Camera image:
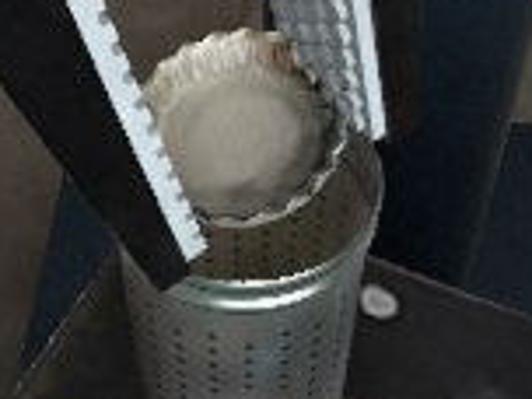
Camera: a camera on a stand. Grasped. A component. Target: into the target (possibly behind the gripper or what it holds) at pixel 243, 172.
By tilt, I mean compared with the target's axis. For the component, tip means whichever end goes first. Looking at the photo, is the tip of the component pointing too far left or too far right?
It's pointing too far right.
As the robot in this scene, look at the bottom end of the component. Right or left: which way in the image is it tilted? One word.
right
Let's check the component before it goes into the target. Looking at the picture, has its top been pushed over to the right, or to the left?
Left
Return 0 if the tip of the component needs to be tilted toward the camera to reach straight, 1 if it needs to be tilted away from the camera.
0
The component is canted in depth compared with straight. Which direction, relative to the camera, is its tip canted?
Away from the camera
